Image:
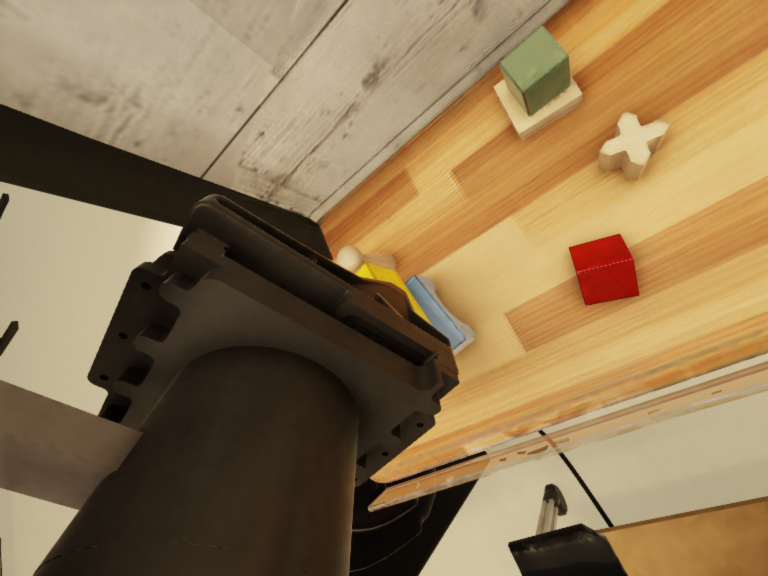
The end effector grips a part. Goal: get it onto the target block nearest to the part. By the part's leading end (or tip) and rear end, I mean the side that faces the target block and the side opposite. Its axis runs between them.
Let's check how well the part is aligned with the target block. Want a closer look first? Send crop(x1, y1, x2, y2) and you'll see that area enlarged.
crop(330, 240, 530, 440)
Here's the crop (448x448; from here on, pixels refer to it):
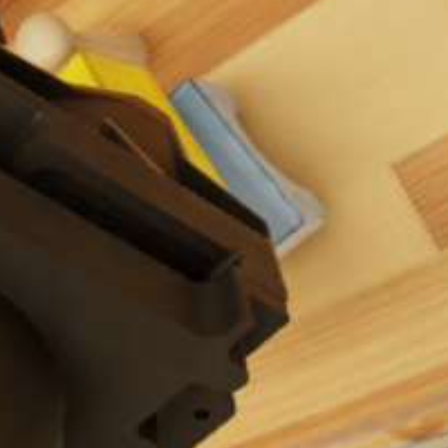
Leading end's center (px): (165, 177)
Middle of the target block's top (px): (210, 175)
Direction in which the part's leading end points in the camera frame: [0.67, 0.18, 0.72]
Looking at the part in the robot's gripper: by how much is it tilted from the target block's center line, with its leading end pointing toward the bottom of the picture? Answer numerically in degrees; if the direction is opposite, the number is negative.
7.4
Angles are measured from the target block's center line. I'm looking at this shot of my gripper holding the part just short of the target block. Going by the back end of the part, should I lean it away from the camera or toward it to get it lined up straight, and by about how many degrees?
Toward the camera, 11.6°
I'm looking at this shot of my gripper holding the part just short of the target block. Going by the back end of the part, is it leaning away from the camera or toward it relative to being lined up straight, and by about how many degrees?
Away from the camera, 11.6°
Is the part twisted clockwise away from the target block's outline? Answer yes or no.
No
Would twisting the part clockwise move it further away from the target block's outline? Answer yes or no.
No
